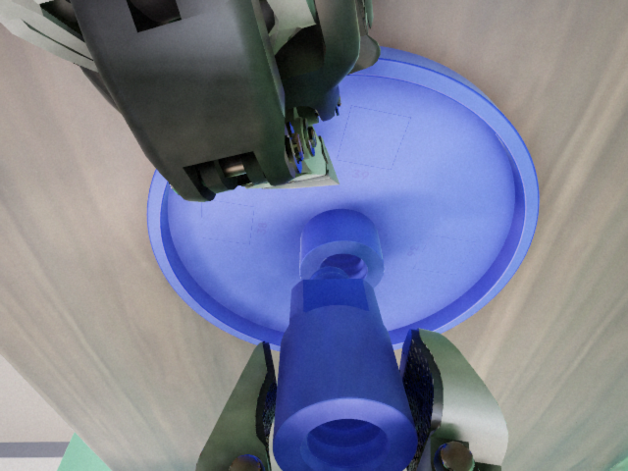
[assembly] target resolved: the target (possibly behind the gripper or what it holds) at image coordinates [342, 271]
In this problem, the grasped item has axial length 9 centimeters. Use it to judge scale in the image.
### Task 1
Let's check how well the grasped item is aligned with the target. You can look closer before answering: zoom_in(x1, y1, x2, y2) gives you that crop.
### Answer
zoom_in(210, 220, 440, 450)
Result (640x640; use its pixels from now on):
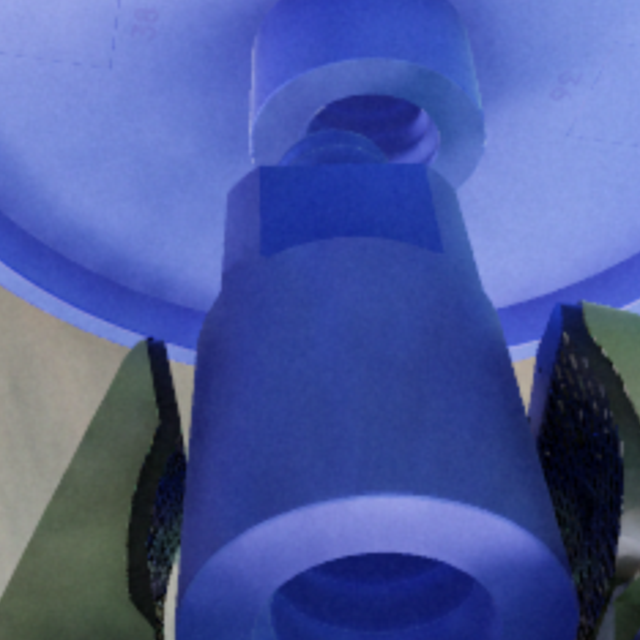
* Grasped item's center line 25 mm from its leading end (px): (339, 254)
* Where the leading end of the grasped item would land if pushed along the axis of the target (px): (330, 146)
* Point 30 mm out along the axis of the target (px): (379, 277)
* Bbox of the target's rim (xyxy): [298, 94, 439, 191]
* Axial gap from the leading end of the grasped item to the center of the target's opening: 5.4 mm

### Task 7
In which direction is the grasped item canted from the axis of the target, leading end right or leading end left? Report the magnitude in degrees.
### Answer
2° left
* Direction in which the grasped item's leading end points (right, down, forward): [-0.02, -0.45, 0.89]

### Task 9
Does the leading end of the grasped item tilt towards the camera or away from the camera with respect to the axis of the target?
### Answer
Away

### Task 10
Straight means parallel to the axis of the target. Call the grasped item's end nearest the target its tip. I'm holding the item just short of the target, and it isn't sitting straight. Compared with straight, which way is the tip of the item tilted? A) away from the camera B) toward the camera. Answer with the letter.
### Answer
A
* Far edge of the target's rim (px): (370, 191)
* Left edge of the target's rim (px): (297, 148)
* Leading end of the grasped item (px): (330, 167)
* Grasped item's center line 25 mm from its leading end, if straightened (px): (335, 280)

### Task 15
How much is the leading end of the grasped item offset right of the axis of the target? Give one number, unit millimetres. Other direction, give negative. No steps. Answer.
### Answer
-7.0
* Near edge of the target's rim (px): (366, 93)
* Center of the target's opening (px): (368, 144)
